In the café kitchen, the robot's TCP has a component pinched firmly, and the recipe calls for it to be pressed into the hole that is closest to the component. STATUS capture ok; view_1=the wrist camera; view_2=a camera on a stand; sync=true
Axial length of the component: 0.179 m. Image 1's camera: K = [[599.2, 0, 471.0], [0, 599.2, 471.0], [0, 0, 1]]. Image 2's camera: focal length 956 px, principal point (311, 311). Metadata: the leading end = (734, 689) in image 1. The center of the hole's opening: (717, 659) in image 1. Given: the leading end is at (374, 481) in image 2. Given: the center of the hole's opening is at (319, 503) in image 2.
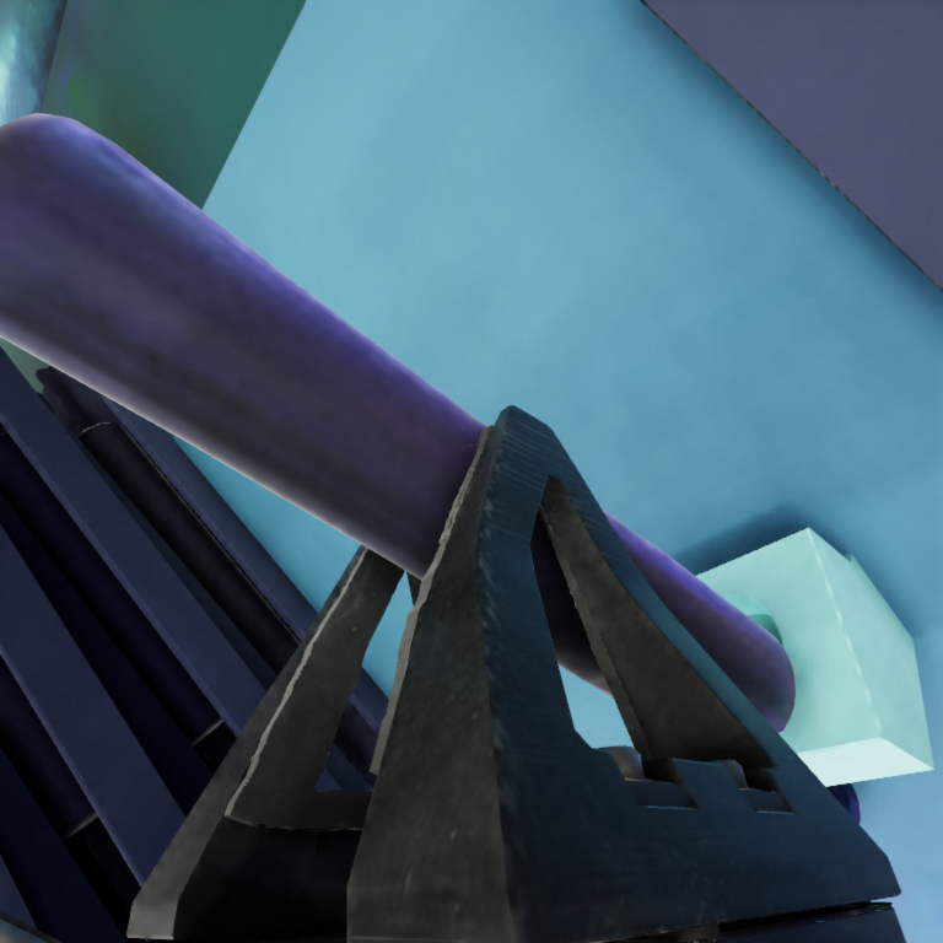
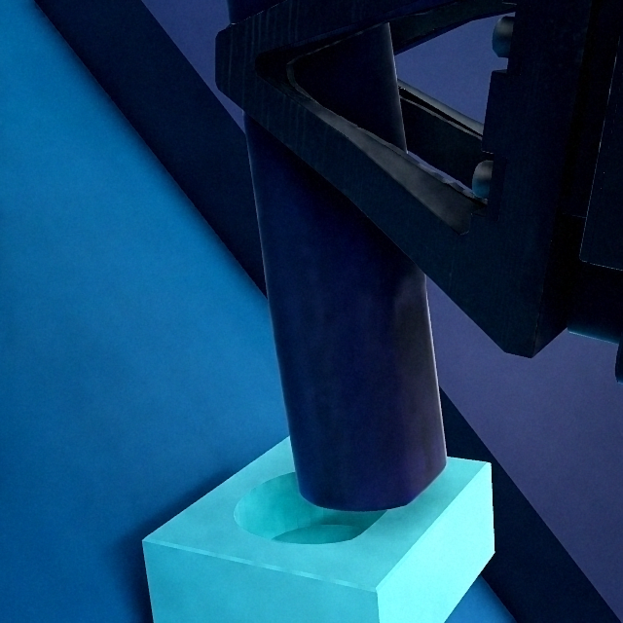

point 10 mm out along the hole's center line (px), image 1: (696, 646)
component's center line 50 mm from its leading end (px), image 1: (602, 602)
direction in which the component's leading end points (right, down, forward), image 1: [0.76, 0.53, 0.38]
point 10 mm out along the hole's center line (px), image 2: (315, 461)
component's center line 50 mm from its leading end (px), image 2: (343, 260)
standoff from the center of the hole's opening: 5 mm
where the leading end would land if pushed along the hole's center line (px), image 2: (376, 500)
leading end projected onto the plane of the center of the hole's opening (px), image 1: (744, 695)

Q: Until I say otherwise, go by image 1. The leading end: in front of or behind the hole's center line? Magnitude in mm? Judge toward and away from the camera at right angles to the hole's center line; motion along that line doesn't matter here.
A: in front, 12 mm

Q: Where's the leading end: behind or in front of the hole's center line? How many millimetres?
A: in front, 12 mm

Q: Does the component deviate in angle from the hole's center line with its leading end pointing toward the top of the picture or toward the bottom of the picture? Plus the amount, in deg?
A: down, 3 degrees

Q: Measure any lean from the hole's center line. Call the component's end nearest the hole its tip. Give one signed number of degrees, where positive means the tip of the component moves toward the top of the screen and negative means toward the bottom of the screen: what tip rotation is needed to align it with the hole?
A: 3

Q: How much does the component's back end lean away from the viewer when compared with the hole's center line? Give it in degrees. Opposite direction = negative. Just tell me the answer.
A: 3
